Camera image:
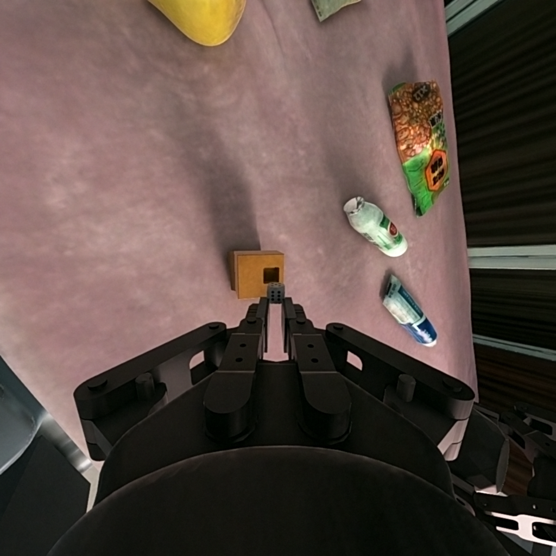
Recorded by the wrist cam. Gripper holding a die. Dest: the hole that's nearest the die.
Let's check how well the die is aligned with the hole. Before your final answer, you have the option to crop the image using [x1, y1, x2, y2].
[230, 240, 330, 340]
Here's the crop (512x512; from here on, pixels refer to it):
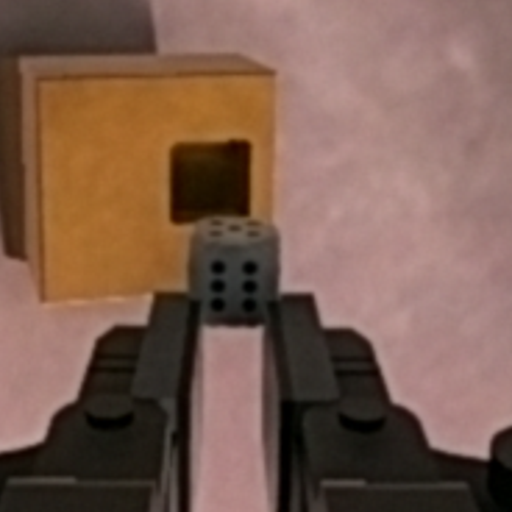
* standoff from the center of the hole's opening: 24.9 mm
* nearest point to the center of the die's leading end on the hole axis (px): [254, 223]
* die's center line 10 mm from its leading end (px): [234, 280]

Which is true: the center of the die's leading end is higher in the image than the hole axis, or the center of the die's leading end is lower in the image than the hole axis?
lower

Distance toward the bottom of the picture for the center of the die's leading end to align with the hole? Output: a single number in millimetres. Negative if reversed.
-4.9

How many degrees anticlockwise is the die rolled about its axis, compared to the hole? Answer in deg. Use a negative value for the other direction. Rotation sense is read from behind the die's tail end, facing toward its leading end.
0

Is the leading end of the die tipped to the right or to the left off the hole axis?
right

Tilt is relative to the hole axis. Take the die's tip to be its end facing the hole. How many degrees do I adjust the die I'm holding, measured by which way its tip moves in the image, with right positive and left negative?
-16°
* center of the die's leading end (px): [234, 257]
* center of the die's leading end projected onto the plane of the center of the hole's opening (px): [193, 212]
